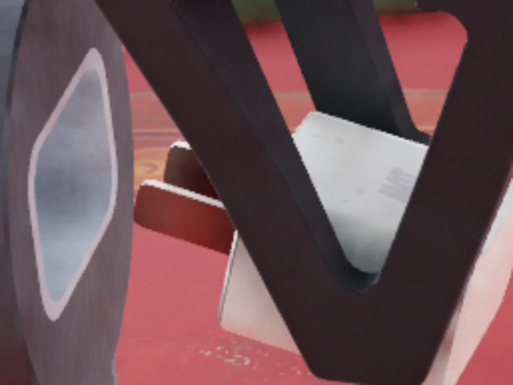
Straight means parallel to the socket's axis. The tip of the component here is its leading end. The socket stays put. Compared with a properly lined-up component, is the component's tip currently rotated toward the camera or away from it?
The tip is rotated 3° toward the camera.

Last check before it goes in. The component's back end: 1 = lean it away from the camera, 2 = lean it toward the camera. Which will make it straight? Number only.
2

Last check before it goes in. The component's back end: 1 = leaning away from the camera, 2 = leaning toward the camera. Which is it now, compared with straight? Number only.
1

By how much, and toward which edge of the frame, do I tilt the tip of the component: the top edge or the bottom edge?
18° toward the bottom edge

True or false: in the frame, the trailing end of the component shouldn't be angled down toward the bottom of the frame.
True
